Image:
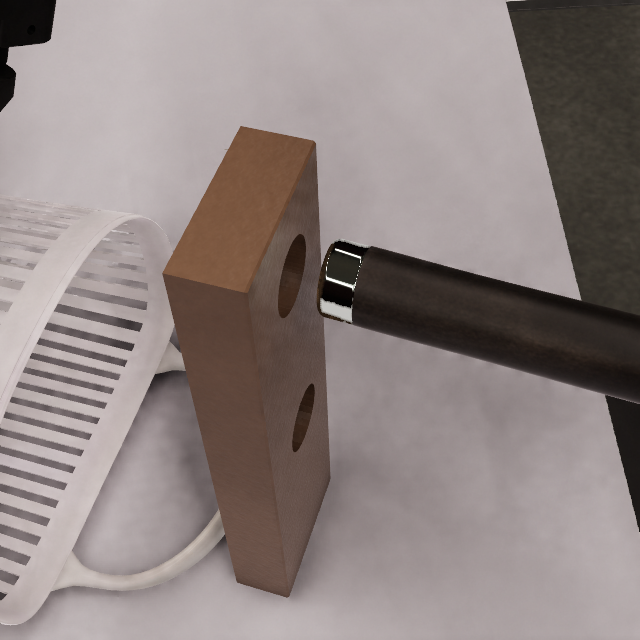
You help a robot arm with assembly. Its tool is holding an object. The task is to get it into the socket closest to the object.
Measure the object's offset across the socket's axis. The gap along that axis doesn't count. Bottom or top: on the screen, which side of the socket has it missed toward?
top
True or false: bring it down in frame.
True
